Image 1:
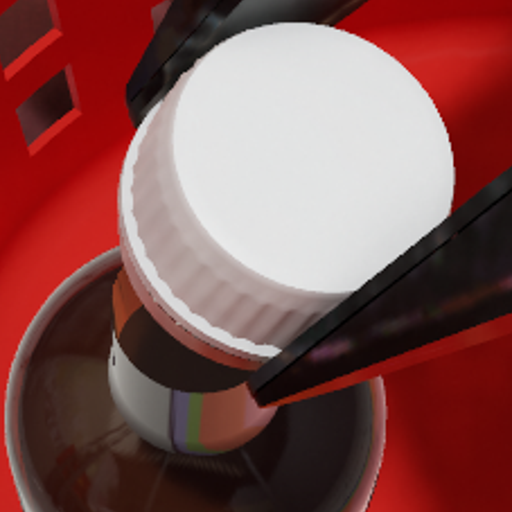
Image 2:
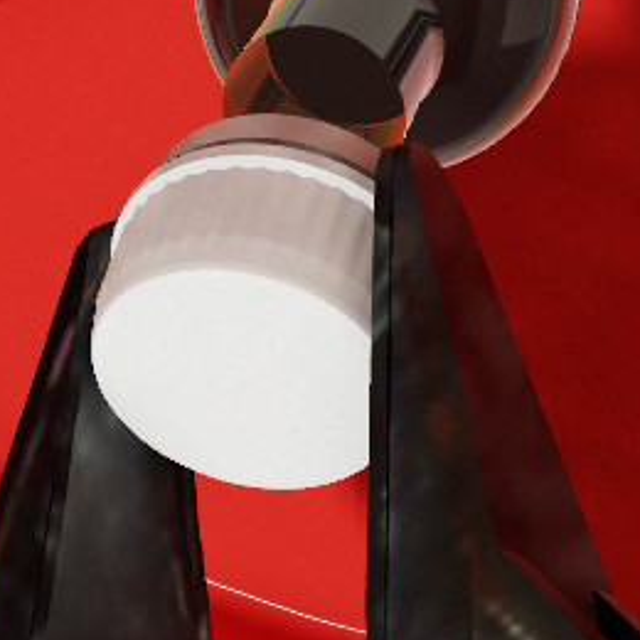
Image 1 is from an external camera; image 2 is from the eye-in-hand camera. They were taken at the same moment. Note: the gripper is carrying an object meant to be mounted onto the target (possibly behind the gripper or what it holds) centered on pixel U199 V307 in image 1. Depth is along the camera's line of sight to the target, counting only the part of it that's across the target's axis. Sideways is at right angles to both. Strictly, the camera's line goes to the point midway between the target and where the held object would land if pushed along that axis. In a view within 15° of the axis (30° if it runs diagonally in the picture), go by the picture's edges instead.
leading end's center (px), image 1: (254, 240)
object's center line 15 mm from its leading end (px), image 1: (315, 155)
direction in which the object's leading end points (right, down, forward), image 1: [-0.24, 0.30, 0.92]
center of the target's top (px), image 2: (312, 114)
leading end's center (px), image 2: (291, 230)
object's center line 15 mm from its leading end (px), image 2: (243, 385)
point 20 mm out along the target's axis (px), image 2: (245, 234)
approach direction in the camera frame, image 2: [0.26, -0.44, 0.86]
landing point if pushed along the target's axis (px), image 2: (326, 161)
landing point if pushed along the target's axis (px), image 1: (248, 295)
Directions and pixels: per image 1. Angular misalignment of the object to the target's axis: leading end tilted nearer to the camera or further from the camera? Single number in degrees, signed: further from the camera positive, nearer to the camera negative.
-2
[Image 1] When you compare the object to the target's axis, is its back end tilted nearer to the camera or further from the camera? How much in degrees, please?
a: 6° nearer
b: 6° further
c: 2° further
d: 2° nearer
c
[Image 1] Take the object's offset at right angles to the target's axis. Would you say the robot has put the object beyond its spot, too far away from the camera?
Yes
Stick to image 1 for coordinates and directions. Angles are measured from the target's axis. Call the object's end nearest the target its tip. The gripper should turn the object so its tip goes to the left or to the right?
So the tip goes to the right.
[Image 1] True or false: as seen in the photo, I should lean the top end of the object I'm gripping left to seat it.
True
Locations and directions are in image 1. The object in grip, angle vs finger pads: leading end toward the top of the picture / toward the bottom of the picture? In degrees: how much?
up, 1°
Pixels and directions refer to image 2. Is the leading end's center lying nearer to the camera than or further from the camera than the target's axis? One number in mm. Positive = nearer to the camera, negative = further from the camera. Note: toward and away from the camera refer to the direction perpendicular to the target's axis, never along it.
-3.0
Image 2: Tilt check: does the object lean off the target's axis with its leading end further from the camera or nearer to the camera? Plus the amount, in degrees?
nearer, 12°
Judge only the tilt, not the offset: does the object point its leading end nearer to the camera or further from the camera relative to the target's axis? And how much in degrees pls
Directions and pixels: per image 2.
nearer, 12°
